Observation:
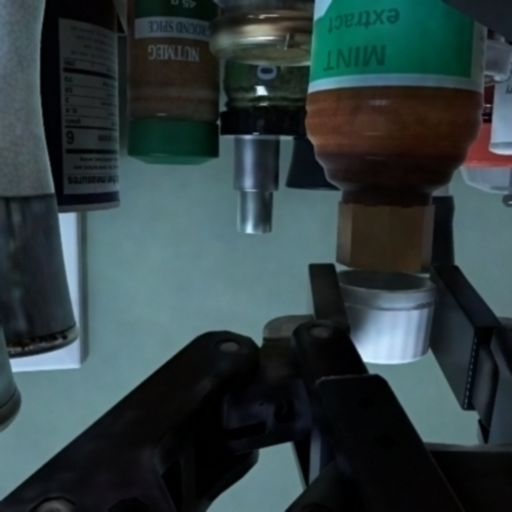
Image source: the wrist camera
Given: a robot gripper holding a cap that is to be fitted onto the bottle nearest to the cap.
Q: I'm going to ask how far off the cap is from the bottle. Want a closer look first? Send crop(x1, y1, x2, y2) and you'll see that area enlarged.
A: crop(300, 200, 490, 390)
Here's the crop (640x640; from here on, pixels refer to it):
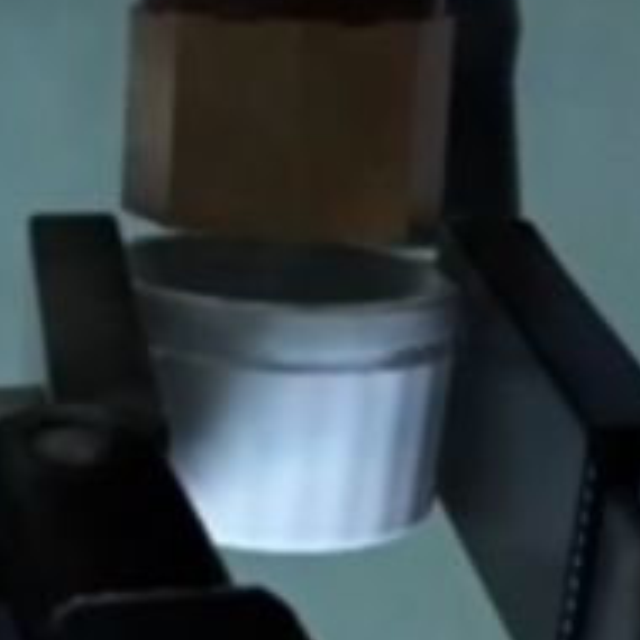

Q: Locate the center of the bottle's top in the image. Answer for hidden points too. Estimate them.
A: (278, 216)

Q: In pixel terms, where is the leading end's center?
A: (271, 267)

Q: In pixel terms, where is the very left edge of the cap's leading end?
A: (83, 255)

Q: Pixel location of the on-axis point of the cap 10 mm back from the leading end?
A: (264, 387)

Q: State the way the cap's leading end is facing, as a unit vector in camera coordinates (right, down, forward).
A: [0.02, -0.98, -0.18]

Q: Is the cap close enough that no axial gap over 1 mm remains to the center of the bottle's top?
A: no

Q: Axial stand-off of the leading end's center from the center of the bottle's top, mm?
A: 4.4 mm

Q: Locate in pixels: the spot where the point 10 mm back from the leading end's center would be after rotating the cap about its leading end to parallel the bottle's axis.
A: (265, 388)

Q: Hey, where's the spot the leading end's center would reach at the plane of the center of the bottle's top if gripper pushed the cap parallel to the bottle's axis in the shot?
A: (274, 213)

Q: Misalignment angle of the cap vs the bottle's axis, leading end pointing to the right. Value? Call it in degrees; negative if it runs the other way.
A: 0

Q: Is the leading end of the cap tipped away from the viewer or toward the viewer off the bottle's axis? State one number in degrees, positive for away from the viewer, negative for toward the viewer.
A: -1

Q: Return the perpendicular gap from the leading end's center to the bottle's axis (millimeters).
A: 1.5 mm
